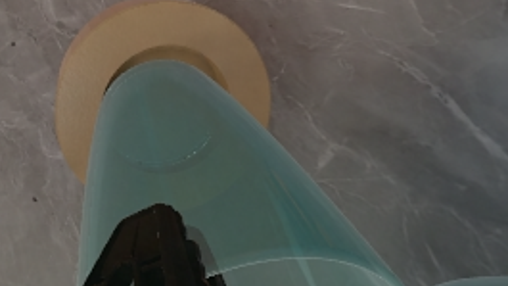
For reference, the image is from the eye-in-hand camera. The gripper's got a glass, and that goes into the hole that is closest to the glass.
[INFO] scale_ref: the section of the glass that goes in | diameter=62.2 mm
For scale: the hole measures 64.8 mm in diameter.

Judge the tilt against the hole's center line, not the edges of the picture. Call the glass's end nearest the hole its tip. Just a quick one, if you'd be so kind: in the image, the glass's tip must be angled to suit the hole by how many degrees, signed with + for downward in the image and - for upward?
+12°
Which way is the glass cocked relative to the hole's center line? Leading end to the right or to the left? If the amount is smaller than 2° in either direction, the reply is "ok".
ok
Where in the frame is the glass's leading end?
(159, 113)
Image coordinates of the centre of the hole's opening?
(167, 110)
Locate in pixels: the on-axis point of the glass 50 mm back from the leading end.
(185, 188)
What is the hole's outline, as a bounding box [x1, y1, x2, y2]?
[100, 45, 231, 173]
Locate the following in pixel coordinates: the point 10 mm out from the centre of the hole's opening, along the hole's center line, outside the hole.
(172, 117)
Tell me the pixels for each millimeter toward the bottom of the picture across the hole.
2.0
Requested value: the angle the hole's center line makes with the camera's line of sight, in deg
23°
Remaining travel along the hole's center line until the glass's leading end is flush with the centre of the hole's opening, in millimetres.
8.1 mm
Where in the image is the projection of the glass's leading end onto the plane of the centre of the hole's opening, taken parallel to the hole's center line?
(155, 108)
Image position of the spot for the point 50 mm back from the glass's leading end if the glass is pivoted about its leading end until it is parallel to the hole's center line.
(187, 160)
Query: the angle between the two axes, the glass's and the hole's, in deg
12°
